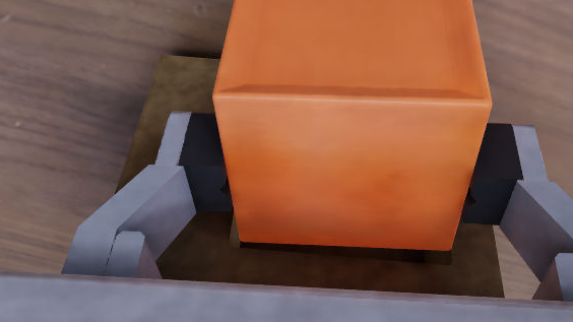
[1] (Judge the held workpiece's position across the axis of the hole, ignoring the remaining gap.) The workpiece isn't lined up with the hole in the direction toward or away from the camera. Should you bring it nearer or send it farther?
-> Farther
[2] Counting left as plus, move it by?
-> 0.8 mm
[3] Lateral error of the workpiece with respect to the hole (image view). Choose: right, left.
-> Right
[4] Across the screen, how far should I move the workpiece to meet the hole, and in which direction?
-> 0.8 mm to the left
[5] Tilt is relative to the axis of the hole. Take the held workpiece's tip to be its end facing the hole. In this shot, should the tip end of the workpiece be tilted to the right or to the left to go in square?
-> It should be tilted to the left.
